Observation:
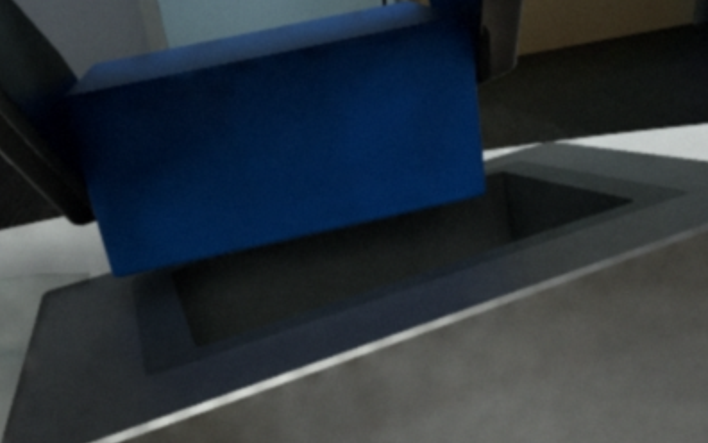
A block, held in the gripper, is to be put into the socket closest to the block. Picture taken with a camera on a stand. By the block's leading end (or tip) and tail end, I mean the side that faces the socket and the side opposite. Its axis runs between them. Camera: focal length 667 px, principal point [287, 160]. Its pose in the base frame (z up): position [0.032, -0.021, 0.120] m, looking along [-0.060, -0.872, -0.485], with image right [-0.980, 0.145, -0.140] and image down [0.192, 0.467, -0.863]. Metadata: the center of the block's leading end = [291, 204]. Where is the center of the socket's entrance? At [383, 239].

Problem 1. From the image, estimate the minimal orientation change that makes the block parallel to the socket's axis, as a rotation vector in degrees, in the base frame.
[9, 2, 0]

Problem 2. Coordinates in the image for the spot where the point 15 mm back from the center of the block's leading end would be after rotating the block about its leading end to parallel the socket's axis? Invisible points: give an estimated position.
[272, 120]

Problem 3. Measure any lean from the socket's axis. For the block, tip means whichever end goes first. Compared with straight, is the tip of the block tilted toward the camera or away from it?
The tip is tilted 8.8° away from the camera.

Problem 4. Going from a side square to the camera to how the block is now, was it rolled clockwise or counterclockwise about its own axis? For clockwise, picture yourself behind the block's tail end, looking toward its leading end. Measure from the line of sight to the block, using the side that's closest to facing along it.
counterclockwise

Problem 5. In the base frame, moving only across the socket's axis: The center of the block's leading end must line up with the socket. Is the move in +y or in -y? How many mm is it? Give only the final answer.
+y, 15 mm

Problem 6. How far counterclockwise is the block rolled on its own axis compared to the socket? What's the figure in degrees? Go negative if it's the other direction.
-9.9

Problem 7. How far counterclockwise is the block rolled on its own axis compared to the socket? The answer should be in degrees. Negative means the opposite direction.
-9.9

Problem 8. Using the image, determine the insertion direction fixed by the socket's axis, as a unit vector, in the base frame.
[-0.05, 0.33, -0.94]

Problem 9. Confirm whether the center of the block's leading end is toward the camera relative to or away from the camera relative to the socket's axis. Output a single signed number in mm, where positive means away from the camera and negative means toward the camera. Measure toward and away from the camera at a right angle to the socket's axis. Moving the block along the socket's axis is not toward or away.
+15

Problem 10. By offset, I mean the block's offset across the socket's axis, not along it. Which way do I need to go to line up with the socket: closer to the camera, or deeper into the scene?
Closer to the camera.

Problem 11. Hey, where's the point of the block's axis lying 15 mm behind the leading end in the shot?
[275, 122]

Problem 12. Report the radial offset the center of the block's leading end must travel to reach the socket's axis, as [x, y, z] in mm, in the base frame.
[-11.7, 14.7, 5.7]

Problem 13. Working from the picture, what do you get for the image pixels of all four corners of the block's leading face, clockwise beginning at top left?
[130, 210], [427, 145], [489, 196], [113, 281]
